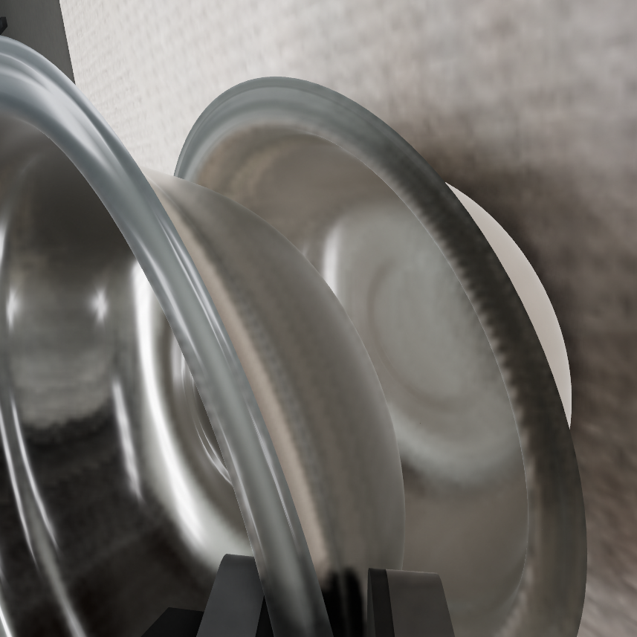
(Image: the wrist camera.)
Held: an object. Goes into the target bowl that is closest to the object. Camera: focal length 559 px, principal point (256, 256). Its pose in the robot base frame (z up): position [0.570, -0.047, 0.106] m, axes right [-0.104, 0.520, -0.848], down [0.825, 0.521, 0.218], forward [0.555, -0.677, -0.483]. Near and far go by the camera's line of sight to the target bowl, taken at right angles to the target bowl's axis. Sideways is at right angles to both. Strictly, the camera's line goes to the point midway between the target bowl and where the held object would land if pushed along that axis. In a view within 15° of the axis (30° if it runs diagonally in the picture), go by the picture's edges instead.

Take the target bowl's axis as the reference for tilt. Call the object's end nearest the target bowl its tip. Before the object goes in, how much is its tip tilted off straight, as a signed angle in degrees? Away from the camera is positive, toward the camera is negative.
+11°

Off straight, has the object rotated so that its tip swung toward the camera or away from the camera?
Away from the camera

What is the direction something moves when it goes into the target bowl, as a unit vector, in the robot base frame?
[0.00, 0.00, -1.00]

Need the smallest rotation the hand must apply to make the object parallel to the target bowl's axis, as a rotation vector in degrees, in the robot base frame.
[7, 9, 0]

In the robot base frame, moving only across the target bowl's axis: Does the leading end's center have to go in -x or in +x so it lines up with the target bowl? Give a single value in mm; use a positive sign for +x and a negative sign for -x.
+4.4

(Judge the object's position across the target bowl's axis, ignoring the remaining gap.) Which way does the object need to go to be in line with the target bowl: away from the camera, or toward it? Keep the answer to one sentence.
It needs to go away from the camera.
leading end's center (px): (246, 405)
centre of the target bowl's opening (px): (287, 385)
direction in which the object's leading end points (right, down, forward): [0.75, -0.15, 0.64]
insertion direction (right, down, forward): [0.85, -0.22, 0.48]
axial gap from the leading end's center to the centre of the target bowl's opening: 13.7 mm
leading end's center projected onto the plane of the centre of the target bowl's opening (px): (300, 383)
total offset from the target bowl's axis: 6.0 mm
